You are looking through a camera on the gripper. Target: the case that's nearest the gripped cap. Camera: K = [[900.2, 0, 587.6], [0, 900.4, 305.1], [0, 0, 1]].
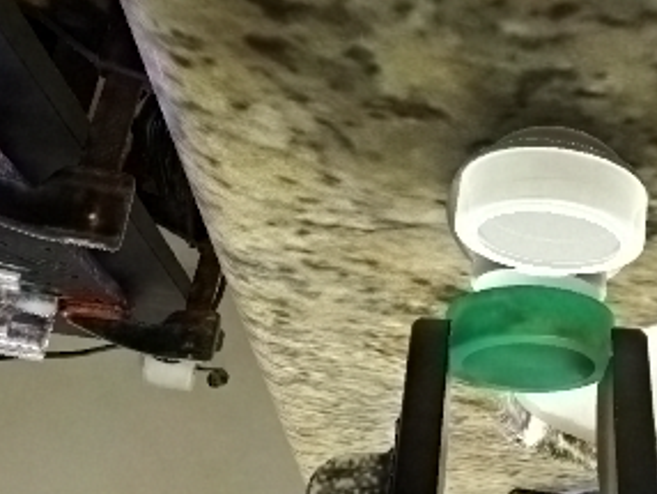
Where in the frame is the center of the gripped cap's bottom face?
(530, 320)
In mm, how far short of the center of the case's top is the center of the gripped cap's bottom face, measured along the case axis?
9.9 mm
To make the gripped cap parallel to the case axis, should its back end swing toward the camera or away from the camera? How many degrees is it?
6° away
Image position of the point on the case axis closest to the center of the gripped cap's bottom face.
(532, 339)
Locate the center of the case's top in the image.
(537, 291)
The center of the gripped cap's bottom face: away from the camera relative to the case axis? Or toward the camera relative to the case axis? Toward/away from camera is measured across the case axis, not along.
toward
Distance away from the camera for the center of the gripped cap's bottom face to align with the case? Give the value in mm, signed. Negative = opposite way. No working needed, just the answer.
12.4
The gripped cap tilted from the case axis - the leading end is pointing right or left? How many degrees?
4° left
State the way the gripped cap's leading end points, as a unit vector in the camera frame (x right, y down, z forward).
[0.00, -0.91, 0.40]
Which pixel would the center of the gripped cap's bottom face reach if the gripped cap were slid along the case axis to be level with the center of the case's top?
(536, 269)
